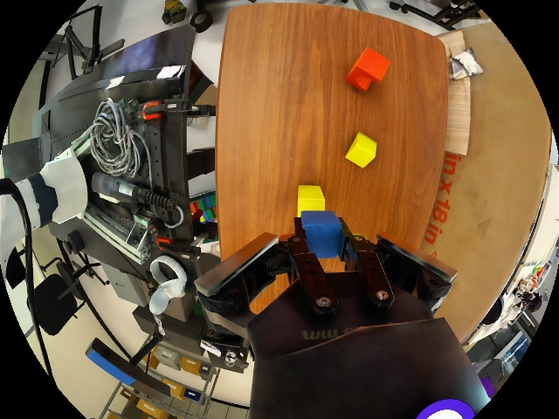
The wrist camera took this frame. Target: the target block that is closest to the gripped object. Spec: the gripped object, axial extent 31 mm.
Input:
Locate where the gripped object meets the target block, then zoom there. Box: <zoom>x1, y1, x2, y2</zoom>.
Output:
<zoom>280, 180, 380, 280</zoom>
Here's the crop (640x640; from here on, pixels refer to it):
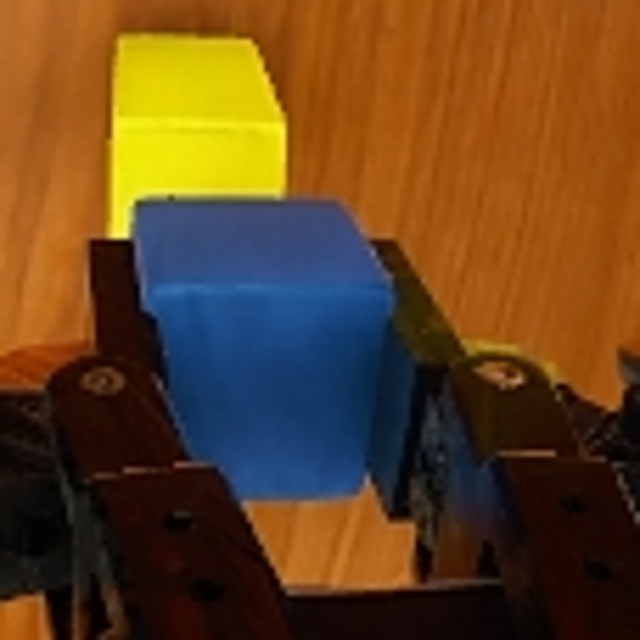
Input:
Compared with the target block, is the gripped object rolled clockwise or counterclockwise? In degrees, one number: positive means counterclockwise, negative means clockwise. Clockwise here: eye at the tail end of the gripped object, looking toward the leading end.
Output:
-1
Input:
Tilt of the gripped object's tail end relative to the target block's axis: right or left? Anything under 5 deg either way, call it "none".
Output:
none
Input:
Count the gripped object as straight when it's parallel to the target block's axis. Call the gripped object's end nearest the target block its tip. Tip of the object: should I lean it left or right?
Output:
Right.
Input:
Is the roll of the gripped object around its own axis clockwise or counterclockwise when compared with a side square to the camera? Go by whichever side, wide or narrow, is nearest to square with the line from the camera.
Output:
Clockwise
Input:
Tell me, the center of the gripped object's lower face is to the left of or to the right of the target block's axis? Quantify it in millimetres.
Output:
Right, 3.0 mm
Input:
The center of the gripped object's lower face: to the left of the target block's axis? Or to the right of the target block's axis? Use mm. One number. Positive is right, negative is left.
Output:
3.0
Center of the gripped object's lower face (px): [229, 292]
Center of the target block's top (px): [197, 204]
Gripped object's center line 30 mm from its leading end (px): [261, 399]
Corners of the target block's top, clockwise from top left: [111, 118], [289, 123], [277, 285], [108, 280]
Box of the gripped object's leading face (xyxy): [117, 189, 345, 386]
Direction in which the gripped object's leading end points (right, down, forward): [0.04, -0.35, 0.94]
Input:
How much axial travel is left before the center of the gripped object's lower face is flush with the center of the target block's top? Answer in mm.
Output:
Hard to tell from this far: about 17 to 39 mm. A closer look would help.
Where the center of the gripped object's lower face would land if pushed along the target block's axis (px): [214, 201]
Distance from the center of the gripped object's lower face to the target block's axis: 3.0 mm
